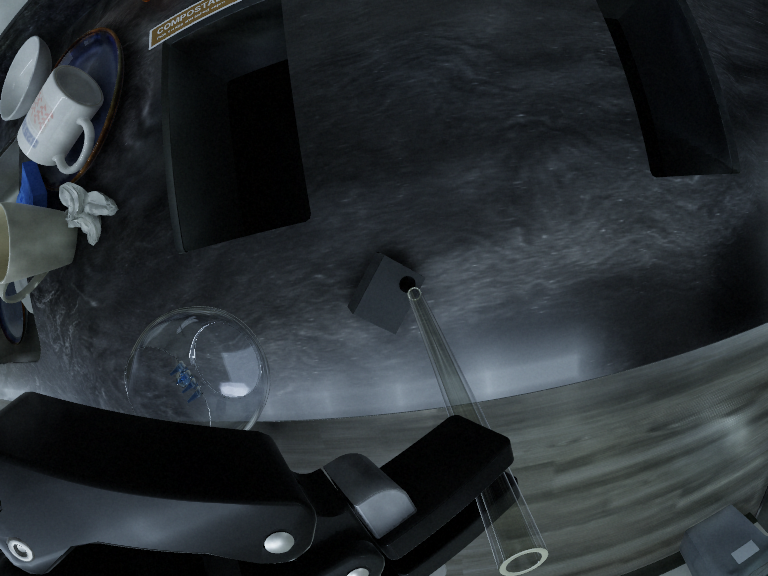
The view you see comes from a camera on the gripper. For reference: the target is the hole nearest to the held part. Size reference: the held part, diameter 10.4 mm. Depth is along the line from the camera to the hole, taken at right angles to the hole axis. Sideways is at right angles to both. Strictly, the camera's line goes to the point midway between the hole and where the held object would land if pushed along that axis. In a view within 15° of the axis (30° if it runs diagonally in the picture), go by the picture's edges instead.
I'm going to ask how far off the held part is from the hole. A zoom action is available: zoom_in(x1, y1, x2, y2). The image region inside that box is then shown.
zoom_in(370, 240, 470, 340)
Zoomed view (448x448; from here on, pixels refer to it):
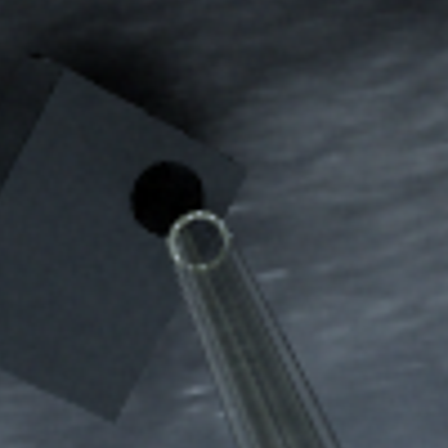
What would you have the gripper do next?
Tilt the held part's tail end 10° up in the image and 9° away from the camera, pivoting on its leading end. Shift the held part 3.9 mm up in the image and 7.1 mm toward the camera. Then push it straight in.
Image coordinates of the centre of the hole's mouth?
x=168, y=198
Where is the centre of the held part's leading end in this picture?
x=199, y=241
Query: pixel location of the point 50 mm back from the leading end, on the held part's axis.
x=241, y=340
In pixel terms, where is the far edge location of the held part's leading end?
x=227, y=256
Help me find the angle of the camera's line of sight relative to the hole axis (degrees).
19°
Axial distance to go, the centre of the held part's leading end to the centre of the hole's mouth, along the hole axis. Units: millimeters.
2.3 mm
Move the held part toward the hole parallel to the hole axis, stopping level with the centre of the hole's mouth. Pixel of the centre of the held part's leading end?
x=194, y=239
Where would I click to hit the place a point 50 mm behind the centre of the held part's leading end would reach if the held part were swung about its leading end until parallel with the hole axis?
x=322, y=306
